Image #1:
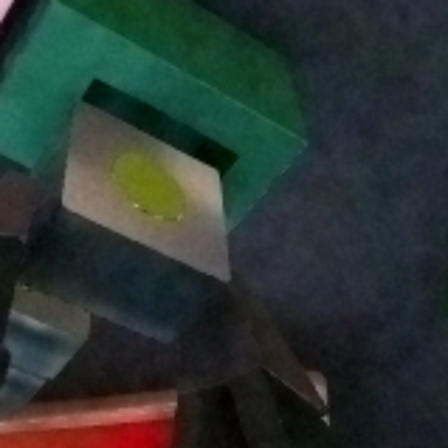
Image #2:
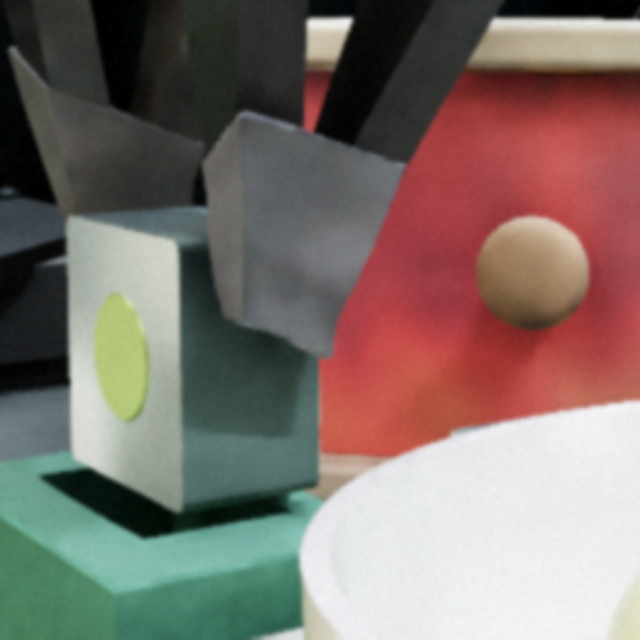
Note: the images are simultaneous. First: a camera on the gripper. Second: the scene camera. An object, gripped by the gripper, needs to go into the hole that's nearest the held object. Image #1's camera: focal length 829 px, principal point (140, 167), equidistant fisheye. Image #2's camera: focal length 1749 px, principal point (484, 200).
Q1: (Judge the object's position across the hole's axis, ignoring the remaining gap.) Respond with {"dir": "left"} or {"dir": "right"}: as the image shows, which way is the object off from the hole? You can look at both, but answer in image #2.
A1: {"dir": "right"}
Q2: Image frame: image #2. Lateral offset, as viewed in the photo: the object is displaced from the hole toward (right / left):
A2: Right
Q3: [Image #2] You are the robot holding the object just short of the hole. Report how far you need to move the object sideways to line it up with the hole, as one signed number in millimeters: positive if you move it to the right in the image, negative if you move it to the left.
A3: -5 mm
